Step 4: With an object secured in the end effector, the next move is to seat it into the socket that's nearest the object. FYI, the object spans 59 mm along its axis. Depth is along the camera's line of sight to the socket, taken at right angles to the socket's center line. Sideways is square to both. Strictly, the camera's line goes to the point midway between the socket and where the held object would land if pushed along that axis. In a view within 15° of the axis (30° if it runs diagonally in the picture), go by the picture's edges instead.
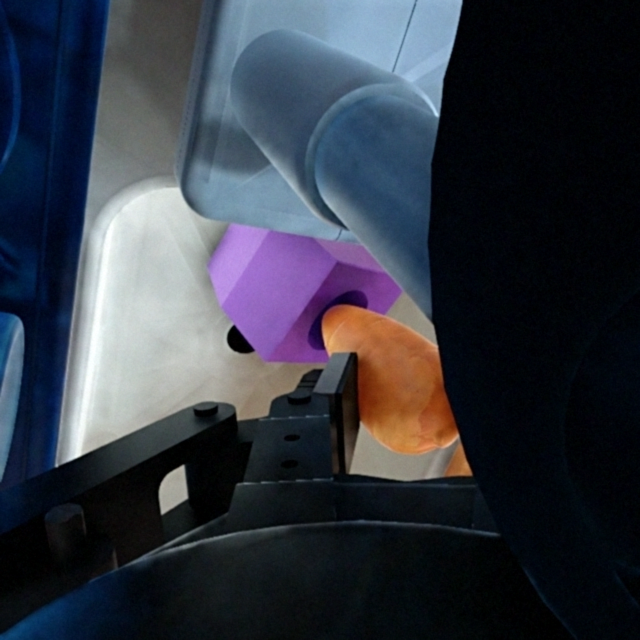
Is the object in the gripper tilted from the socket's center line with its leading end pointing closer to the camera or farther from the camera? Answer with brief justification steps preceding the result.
If it were straight, the object would be seen about 61° from end-on
It's seen about 52° from end-on
Its back end leans 61 - 52 = 9° closer to the camera, so its leading end points farther from the camera
=> Farther
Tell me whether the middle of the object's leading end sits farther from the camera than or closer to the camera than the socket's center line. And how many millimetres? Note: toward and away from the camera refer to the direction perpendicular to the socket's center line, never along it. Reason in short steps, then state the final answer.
Leading end at [331, 311], socket at [338, 320]
Gap along the axis ≈ 1.7 mm
Pushed straight in, it lands at [328, 308]
Its miss has a component of 16.1 px closer to the camera
Scale that way ≈ 1.43 px/mm
Offset = 16.1 / 1.43 = 11.3 mm
=> 11.3 mm closer
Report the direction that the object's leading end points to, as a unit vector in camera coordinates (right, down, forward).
[-0.53, -0.59, 0.61]
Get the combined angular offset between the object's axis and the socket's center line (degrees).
8
